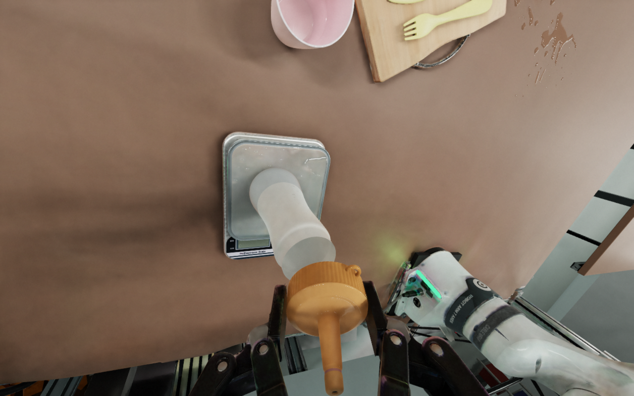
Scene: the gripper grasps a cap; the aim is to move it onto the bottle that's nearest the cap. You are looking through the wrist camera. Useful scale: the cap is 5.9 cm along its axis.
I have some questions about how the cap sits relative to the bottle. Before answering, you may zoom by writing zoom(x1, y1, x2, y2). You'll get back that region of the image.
zoom(200, 116, 480, 396)
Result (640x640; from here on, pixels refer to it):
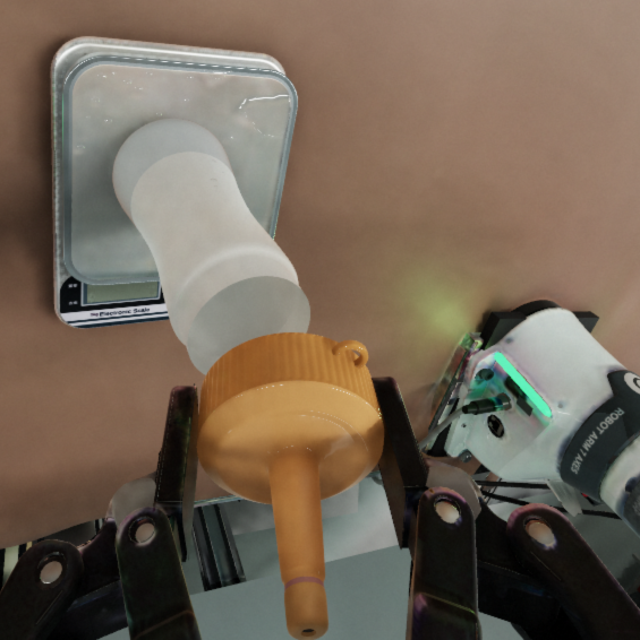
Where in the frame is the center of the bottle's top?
[239, 308]
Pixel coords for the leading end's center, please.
[286, 396]
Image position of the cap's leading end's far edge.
[310, 448]
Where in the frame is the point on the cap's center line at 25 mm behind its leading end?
[293, 473]
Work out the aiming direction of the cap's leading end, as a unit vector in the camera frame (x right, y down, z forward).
[-0.04, -0.46, 0.89]
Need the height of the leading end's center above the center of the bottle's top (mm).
45.4 mm
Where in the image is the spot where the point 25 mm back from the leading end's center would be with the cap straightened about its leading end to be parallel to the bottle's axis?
[322, 467]
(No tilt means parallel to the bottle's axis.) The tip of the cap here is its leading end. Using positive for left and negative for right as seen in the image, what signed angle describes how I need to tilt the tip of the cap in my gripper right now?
17.5°
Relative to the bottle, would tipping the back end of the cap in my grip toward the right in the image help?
Yes
